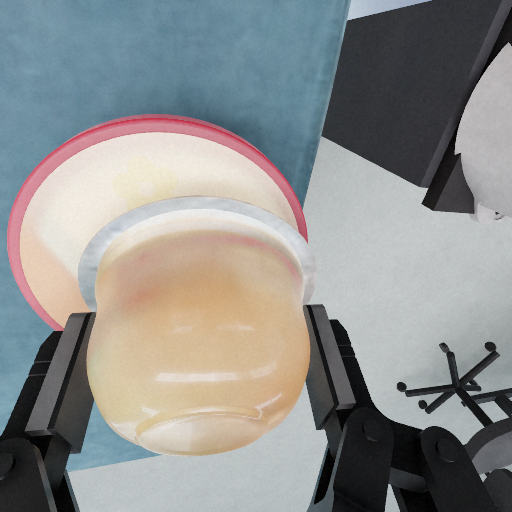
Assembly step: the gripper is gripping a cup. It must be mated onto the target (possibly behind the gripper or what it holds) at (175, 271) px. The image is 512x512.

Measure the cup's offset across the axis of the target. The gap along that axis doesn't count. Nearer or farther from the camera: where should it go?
nearer
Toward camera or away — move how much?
6.3 mm toward the camera.
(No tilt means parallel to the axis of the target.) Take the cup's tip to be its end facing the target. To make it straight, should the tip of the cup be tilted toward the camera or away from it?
The tip should be tilted 11° away from the camera.
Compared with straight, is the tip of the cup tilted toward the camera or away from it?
The tip is tilted 11° toward the camera.
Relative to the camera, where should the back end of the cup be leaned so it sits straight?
Toward the camera
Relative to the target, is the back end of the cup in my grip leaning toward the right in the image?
No
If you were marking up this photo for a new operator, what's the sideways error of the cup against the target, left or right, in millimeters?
Right, 12.2 mm
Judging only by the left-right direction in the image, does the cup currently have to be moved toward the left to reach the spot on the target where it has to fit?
Yes
